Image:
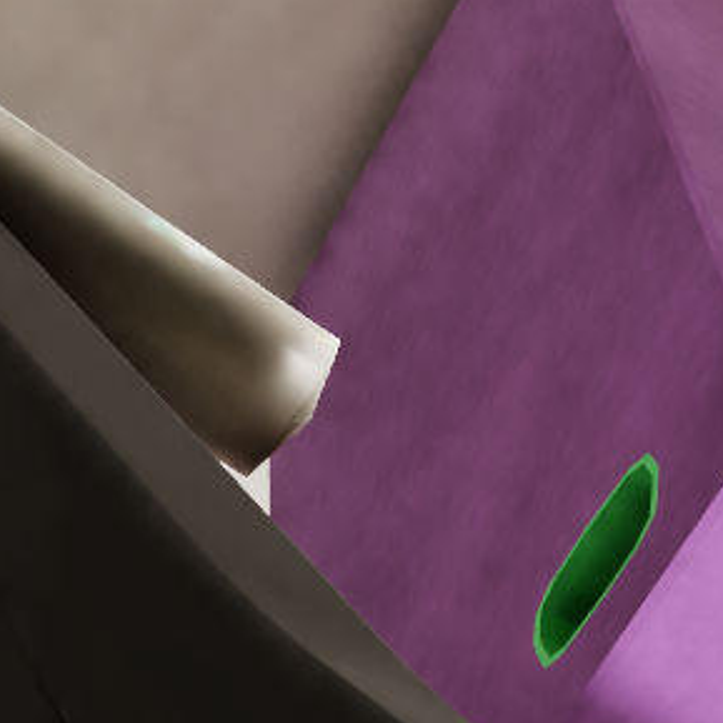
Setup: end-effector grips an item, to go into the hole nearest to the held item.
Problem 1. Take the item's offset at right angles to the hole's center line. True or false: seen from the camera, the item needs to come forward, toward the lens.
False

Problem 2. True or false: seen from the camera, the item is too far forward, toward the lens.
True

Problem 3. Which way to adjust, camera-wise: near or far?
Far.

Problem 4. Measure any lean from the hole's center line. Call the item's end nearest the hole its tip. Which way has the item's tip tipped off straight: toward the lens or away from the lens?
Toward the lens, by 8.1°.

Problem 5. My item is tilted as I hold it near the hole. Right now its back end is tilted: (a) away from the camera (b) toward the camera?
a

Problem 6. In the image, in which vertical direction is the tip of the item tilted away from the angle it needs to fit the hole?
Down

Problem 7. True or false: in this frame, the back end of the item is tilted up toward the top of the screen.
True

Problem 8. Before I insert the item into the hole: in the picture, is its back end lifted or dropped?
Lifted

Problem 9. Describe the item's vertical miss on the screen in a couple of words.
Too far up

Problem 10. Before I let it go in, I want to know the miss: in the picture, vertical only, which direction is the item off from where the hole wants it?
Up
